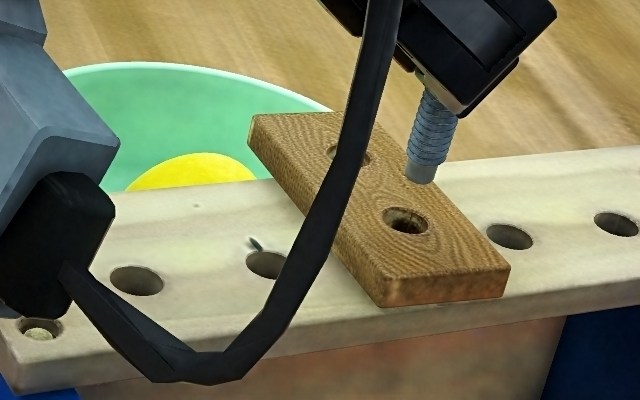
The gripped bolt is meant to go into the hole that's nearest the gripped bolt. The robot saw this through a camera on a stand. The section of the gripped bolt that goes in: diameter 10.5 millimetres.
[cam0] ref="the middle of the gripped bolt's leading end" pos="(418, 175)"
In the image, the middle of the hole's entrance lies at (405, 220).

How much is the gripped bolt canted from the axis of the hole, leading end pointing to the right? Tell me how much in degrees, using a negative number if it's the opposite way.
-2

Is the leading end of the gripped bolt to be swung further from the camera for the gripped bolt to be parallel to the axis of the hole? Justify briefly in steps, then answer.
If it were straight, the gripped bolt would be seen about 63° from end-on
It's seen about 52° from end-on
Its upper end leans 63 - 52 = 11° nearer to the camera, so its leading end points further from the camera
Answer: no

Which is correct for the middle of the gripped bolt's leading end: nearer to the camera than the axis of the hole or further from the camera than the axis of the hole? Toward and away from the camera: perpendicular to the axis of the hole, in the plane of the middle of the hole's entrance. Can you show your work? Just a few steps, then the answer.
Leading end at (418, 175), hole at (405, 220)
Gap along the axis ≈ 15.5 mm
Pushed straight in, it lands at (406, 223)
Its miss has a component of 2.9 px nearer to the camera
Scale that way ≈ 1.73 px/mm
Offset = 2.9 / 1.73 = 1.7 mm
Answer: nearer
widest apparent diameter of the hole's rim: 48 px
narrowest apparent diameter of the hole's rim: 23 px
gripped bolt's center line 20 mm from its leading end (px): (436, 119)
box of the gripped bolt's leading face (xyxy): [403, 165, 433, 185]
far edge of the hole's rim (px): (408, 209)
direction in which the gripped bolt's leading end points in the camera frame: [-0.20, 0.74, 0.64]
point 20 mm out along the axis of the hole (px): (422, 158)
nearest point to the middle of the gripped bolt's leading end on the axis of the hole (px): (418, 172)
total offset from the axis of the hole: 1.7 mm
